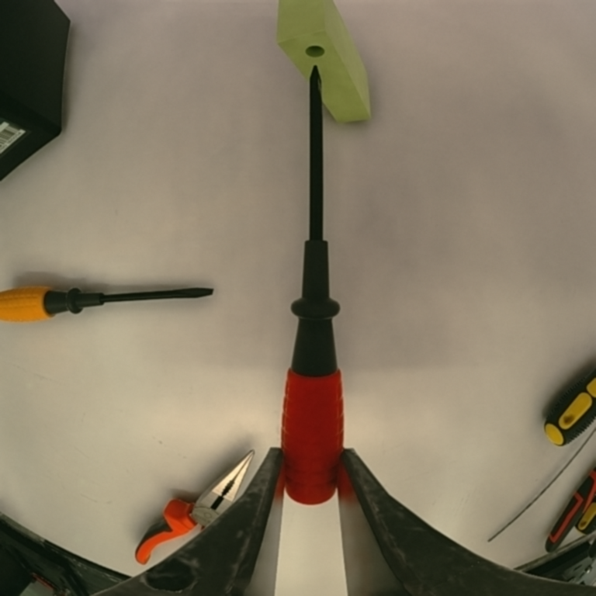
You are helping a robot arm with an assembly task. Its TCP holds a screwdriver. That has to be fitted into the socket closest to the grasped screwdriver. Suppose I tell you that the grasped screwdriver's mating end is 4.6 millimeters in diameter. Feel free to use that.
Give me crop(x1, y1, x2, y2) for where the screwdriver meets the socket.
crop(270, 30, 380, 140)
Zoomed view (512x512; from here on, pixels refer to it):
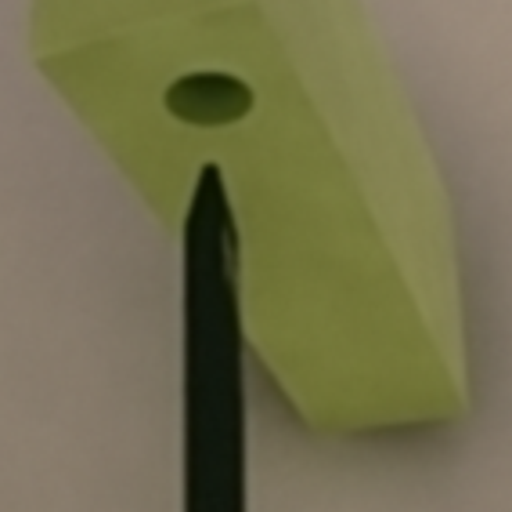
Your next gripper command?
Tilt the screwdriver's rear end 3° to the near side, pivoting on its leading end. Move the screwdriver 1.9 mm to the near side. Then push it straight in.
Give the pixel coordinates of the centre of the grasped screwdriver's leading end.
(210, 166)
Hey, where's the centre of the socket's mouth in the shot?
(209, 99)
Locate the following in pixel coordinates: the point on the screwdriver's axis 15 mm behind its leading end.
(212, 320)
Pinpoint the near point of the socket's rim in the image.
(208, 71)
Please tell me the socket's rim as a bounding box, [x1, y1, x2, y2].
[163, 71, 254, 126]
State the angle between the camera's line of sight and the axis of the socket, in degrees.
49
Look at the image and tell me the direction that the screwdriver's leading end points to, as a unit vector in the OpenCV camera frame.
[0.01, -0.99, -0.12]
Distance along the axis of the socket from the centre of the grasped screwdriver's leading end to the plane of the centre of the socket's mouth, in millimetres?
5.9 mm
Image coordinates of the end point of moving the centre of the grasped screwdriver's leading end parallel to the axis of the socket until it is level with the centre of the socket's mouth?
(209, 113)
